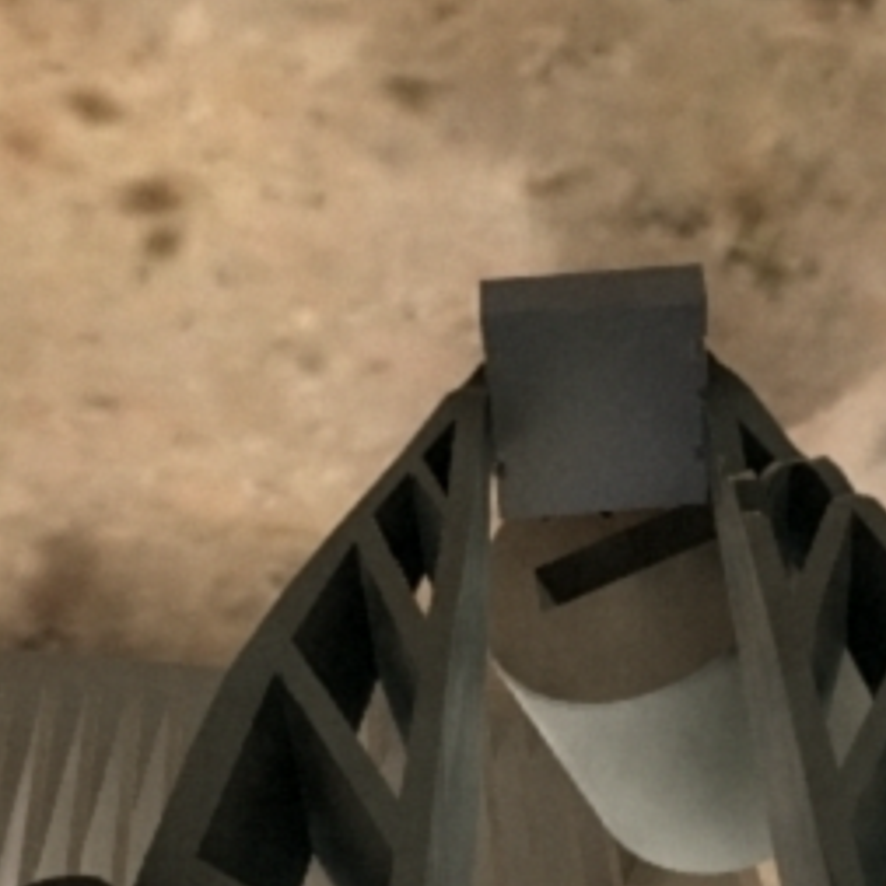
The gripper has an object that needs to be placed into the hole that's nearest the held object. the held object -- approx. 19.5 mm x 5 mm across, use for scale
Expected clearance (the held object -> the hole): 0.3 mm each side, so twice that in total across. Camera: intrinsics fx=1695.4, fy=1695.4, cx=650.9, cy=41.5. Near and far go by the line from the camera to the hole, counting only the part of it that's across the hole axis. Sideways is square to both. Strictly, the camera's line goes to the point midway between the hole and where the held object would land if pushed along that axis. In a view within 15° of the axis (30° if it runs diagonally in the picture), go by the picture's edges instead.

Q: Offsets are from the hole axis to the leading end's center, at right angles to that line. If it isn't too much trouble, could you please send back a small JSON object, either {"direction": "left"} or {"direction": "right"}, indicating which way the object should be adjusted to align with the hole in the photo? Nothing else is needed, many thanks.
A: {"direction": "right"}
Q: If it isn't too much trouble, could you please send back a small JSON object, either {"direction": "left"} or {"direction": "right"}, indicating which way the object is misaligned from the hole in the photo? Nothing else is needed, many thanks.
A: {"direction": "left"}
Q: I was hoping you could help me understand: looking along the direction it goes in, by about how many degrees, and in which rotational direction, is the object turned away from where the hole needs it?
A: 6° clockwise
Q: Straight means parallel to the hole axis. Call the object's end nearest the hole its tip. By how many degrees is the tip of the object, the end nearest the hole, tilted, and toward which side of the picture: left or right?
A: 18° to the left
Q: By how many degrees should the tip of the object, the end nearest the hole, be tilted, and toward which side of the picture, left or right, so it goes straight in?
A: 18° to the right
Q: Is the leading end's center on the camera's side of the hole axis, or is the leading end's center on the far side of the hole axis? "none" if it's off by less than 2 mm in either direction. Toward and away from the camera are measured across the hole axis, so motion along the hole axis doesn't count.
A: far side
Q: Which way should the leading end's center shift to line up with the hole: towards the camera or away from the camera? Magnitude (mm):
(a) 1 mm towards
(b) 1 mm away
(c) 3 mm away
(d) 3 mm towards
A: d
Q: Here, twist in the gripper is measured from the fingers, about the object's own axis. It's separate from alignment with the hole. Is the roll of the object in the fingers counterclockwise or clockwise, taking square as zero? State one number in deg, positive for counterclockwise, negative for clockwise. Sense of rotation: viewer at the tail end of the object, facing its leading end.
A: 1
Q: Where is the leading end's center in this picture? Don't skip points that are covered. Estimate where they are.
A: (602, 514)
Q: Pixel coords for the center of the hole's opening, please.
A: (633, 549)
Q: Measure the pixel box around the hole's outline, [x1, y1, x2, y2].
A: [533, 486, 737, 614]
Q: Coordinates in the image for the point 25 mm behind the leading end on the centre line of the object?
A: (592, 318)
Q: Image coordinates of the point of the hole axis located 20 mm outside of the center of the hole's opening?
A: (551, 409)
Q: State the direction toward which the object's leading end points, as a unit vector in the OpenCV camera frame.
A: [0.02, 0.84, 0.54]
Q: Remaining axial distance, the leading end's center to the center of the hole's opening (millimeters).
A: 3 mm
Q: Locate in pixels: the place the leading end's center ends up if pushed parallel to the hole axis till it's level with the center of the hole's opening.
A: (614, 535)
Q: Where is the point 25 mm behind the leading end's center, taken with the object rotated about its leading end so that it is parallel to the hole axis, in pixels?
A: (496, 335)
